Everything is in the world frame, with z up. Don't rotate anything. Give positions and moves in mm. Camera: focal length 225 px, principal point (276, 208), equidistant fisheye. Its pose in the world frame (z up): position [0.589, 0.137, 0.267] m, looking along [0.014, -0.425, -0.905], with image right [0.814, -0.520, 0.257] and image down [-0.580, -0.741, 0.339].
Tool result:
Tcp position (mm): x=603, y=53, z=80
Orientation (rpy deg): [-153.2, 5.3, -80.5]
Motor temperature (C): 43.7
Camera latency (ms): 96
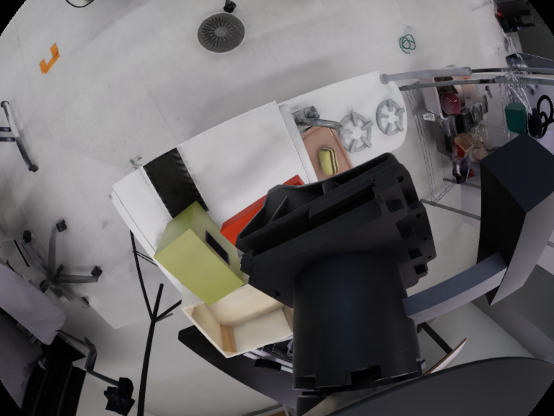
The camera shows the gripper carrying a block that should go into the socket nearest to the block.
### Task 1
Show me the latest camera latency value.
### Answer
96 ms
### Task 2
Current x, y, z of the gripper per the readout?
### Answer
x=603, y=53, z=80
